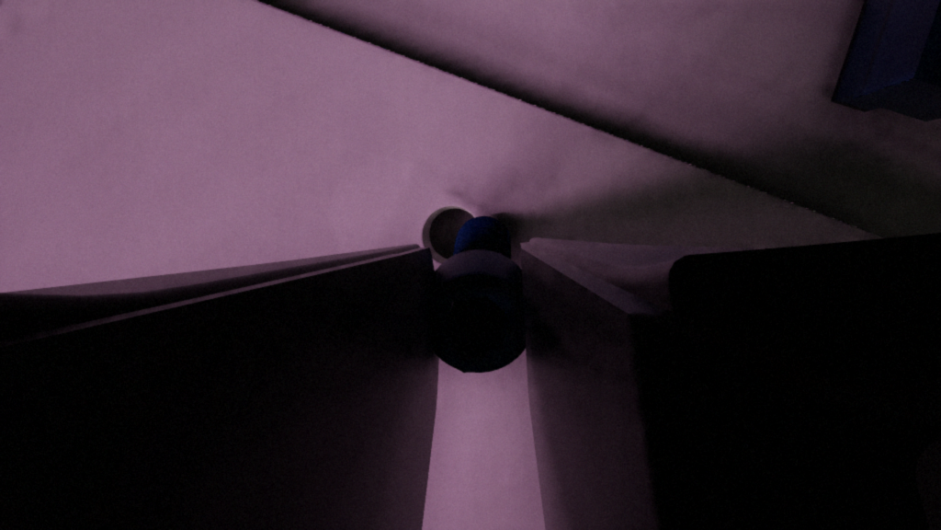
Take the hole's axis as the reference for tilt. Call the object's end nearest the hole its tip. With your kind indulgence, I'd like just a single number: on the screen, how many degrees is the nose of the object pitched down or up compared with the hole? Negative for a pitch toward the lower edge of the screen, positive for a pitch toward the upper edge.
+18°
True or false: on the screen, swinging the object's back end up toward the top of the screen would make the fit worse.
False
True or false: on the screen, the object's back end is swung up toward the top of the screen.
False
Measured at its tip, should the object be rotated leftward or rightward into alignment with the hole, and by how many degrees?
Leftward, 2°
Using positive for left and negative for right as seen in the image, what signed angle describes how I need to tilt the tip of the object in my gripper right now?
2°
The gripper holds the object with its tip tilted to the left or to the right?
The tip is tilted to the right.
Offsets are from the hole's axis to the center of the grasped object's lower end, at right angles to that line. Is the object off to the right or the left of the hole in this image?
The right
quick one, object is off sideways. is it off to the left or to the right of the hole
to the right
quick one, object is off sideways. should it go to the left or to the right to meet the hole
to the left
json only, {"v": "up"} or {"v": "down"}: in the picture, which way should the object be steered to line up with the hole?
{"v": "up"}
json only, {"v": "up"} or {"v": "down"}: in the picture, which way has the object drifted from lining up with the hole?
{"v": "down"}
